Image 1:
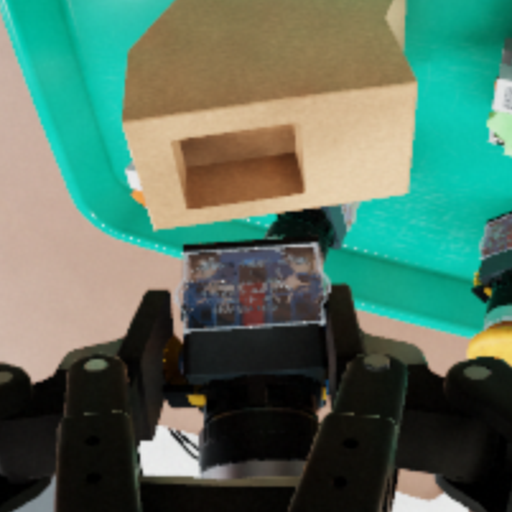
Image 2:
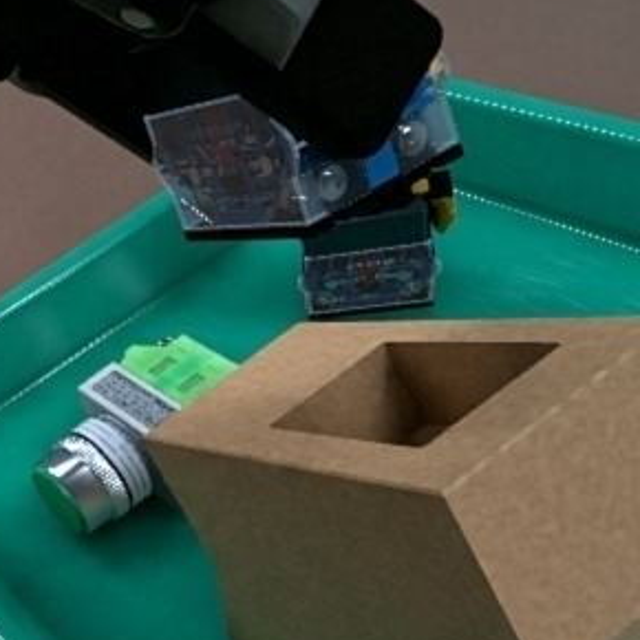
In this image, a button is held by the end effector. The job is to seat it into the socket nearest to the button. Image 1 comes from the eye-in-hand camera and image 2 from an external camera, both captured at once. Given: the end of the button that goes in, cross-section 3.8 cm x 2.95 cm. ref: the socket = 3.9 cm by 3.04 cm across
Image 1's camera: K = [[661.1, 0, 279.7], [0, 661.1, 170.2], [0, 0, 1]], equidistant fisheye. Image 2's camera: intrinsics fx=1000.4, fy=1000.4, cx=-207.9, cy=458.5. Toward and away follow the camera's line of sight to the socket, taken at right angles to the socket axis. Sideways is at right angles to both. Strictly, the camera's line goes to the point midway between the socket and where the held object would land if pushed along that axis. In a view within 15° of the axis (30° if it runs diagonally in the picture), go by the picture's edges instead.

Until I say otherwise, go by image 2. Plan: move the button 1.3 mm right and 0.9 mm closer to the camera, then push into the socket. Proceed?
No. That move goes the wrong way. Tilt the button's tail end 8° left, pivoting on its leading end. Shift the button 1.3 mm left and 0.9 mm closer to the camera. Then push it straight in.
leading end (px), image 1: [254, 268]
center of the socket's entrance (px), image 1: [241, 168]
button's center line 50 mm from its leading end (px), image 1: [262, 447]
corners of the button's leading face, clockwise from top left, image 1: [182, 243], [317, 234], [317, 290], [198, 297]
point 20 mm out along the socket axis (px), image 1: [247, 216]
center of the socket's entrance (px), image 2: [401, 389]
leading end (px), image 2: [313, 203]
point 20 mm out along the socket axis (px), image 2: [352, 296]
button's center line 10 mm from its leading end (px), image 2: [296, 149]
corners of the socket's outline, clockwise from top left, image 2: [266, 427], [384, 341], [564, 342], [421, 449]
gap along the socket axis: 38.1 mm
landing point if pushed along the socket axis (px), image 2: [407, 384]
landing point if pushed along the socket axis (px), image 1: [241, 172]
